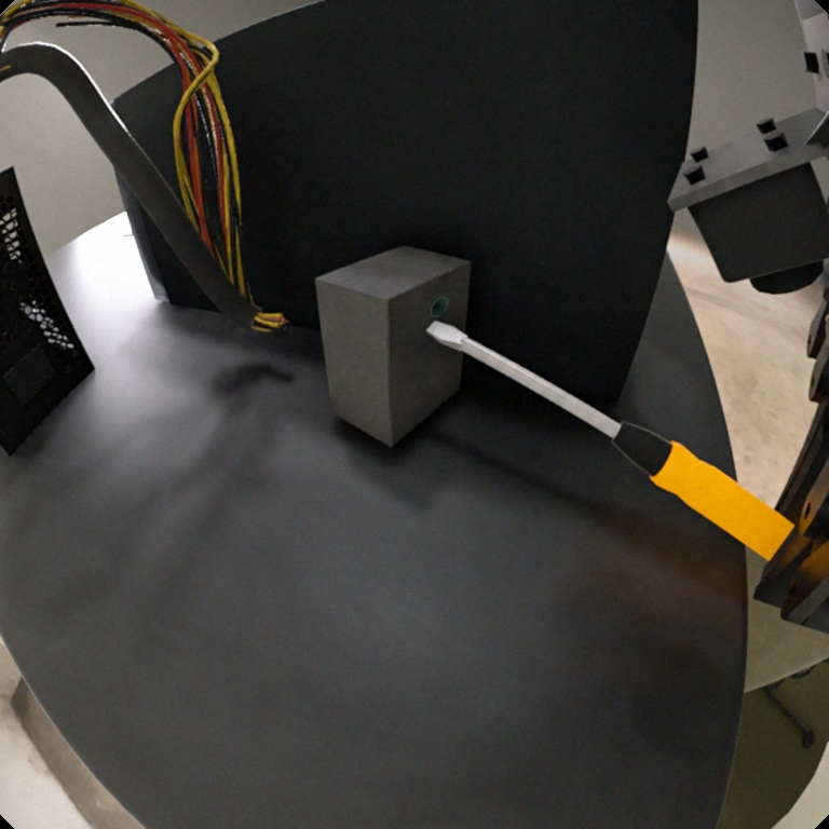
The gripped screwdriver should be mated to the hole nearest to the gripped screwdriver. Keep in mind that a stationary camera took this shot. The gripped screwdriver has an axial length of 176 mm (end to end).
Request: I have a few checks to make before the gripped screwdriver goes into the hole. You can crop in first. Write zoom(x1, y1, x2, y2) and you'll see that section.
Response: zoom(370, 290, 490, 410)
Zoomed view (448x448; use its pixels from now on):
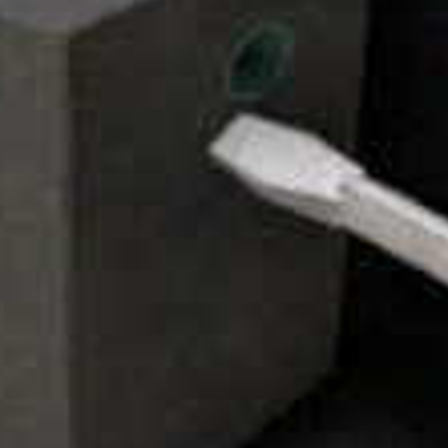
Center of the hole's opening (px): (258, 62)
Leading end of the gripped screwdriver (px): (225, 134)
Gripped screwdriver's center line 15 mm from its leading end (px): (359, 204)
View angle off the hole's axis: 60.0°
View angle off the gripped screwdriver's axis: 66.8°
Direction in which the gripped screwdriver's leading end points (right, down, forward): [-0.80, -0.50, 0.32]
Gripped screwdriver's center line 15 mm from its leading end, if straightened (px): (360, 184)
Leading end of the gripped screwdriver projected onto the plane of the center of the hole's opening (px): (220, 132)
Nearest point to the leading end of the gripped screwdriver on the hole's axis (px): (263, 63)

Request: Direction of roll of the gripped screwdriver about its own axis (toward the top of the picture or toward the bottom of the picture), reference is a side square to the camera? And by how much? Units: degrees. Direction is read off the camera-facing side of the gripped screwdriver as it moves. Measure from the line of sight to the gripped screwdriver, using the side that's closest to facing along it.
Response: Up, 35.3°

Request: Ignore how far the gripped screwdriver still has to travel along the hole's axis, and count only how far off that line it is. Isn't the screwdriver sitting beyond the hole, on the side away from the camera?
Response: No

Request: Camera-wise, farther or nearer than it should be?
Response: Nearer

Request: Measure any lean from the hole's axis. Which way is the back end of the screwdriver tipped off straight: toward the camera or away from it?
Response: The back end is tipped away from the camera.

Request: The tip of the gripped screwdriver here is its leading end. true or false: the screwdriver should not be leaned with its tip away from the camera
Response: false

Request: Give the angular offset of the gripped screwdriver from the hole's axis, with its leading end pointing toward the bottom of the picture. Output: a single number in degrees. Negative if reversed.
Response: -7.0

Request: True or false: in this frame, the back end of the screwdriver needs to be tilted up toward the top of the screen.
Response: True
